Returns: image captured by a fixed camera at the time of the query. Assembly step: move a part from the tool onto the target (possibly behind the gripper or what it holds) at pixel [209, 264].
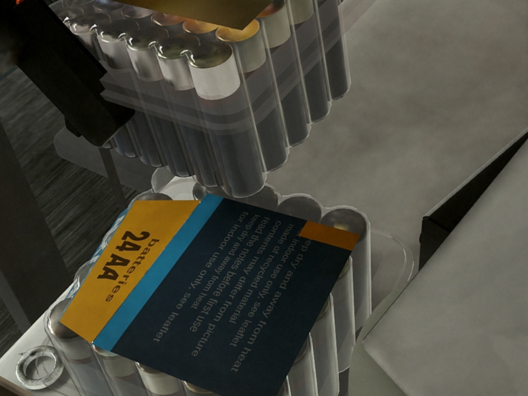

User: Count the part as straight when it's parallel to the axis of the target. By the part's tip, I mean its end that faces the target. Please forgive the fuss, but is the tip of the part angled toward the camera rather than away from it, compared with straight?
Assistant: Yes
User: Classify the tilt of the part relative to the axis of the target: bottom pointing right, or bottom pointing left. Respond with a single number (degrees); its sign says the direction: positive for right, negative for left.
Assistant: +4
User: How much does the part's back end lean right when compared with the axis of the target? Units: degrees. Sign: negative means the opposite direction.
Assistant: -4
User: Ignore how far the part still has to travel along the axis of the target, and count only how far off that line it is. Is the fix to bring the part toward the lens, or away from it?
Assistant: Toward the lens, 33.7 mm.
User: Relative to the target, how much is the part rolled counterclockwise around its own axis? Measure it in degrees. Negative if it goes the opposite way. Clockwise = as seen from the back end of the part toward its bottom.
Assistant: -9
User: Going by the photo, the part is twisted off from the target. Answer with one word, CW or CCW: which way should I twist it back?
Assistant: CCW
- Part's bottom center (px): (214, 111)
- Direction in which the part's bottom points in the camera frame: [0.18, 0.71, 0.68]
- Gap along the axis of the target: 26.6 mm
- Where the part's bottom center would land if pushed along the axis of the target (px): (226, 176)
